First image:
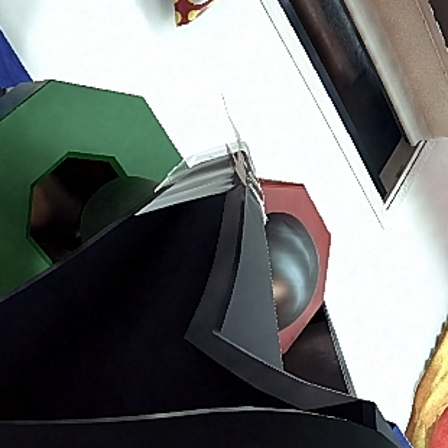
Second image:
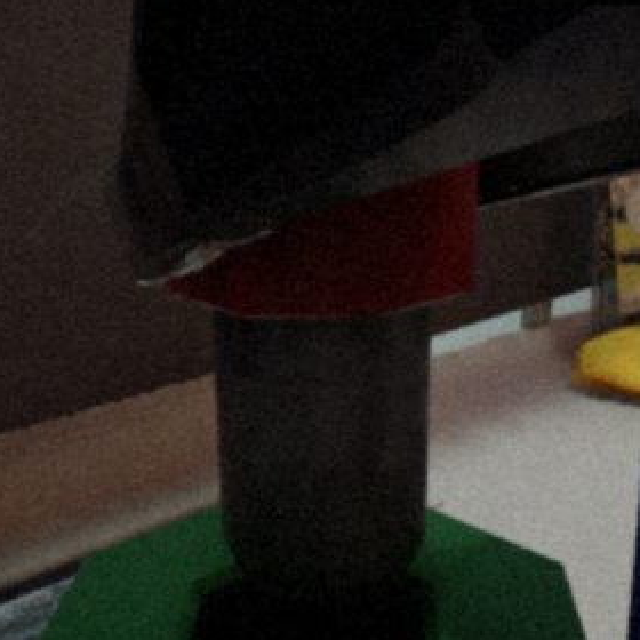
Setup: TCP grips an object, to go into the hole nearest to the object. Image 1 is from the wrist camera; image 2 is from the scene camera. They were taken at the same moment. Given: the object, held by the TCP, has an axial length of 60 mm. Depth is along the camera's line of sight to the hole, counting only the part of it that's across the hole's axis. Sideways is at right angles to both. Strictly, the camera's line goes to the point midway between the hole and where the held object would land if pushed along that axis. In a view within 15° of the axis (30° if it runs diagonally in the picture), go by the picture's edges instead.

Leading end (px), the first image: (118, 223)
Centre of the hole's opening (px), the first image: (84, 214)
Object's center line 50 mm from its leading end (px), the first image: (258, 272)
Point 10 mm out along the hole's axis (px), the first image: (104, 221)
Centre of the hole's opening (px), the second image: (305, 611)
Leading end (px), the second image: (323, 563)
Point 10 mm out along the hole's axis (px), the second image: (303, 536)
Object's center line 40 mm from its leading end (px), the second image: (319, 246)
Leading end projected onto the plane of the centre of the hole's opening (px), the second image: (323, 578)
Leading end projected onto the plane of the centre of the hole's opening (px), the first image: (113, 222)
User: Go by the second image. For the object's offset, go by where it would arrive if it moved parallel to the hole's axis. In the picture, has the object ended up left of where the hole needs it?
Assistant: No
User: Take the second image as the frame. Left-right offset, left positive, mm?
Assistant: -2 mm
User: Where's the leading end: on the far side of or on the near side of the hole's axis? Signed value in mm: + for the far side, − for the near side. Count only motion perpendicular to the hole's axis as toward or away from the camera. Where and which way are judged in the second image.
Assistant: 8
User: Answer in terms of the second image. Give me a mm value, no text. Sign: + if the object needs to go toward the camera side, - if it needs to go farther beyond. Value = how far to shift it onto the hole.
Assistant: 8
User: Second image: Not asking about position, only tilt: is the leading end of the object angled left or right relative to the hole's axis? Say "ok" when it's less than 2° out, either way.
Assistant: ok
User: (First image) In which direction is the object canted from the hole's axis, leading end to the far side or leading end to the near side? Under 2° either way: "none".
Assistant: none
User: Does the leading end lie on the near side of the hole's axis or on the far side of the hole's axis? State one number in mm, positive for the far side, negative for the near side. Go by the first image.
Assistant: 8
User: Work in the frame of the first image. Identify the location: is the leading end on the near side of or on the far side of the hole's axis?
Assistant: Far side
